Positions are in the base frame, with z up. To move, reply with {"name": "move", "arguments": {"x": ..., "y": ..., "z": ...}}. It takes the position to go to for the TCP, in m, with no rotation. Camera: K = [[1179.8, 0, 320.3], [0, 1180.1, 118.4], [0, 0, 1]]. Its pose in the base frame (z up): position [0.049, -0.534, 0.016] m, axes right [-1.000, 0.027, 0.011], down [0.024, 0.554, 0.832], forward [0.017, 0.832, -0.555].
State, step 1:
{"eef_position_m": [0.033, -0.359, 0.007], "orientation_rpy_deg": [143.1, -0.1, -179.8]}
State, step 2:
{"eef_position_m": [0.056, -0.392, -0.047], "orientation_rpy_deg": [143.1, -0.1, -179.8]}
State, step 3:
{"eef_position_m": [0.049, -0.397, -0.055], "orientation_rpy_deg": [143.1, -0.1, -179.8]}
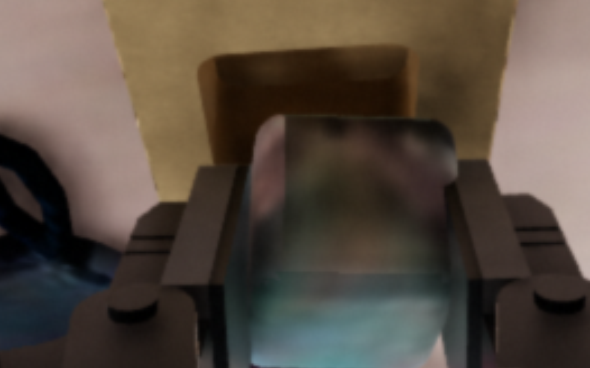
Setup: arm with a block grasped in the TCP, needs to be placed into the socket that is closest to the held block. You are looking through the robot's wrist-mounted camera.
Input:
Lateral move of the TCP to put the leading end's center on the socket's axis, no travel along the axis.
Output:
{"name": "move", "arguments": {"x": 0.053, "y": -0.405, "z": -0.055}}
